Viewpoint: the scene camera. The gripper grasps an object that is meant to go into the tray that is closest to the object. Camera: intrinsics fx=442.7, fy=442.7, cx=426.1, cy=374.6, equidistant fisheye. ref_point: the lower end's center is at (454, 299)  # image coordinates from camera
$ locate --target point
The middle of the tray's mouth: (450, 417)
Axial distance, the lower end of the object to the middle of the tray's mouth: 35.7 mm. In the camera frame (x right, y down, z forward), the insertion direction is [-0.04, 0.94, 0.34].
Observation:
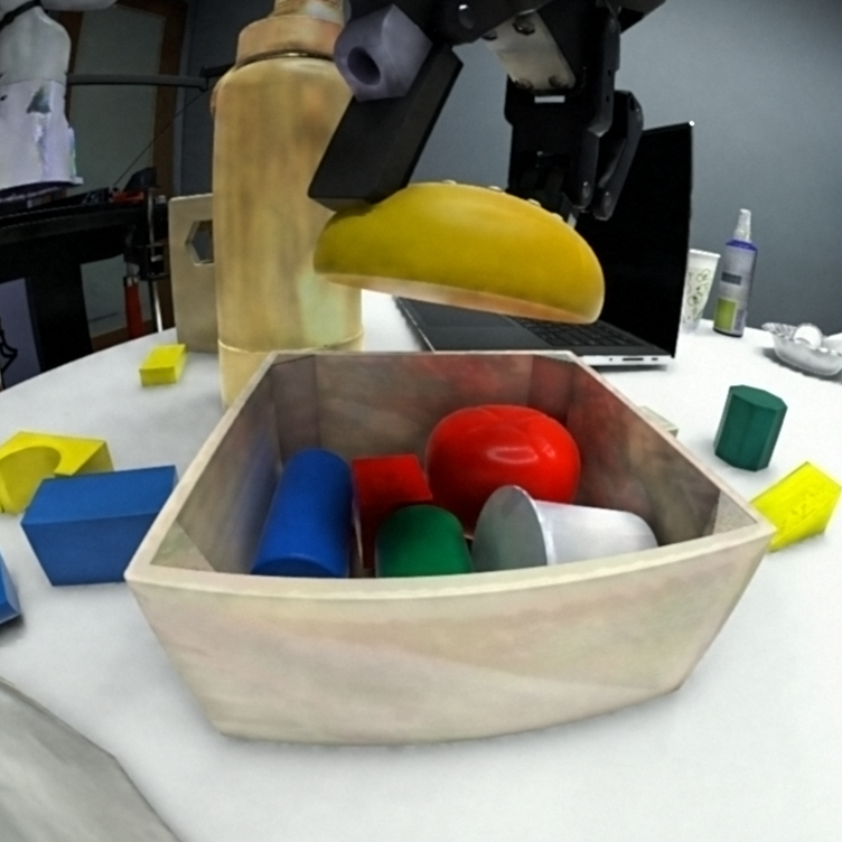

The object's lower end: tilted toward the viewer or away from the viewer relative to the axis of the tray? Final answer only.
toward

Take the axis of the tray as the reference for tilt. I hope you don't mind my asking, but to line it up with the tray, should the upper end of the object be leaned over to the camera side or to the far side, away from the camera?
Camera side

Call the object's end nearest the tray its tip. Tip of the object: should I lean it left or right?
Right.

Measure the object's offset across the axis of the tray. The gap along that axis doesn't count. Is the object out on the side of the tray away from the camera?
No

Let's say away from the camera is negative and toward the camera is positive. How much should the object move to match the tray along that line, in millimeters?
-13 mm

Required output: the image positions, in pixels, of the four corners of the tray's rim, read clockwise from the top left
(278, 353), (565, 354), (760, 523), (148, 565)

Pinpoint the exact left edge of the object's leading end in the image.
(319, 279)

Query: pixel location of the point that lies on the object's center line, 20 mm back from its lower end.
(468, 215)

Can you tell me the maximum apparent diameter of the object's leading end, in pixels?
288 px

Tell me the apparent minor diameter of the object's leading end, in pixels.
19 px

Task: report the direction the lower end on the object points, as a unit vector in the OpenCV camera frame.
[-0.16, 0.98, 0.12]

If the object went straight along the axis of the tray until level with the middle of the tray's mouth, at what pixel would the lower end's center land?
(446, 438)

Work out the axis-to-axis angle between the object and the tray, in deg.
15°
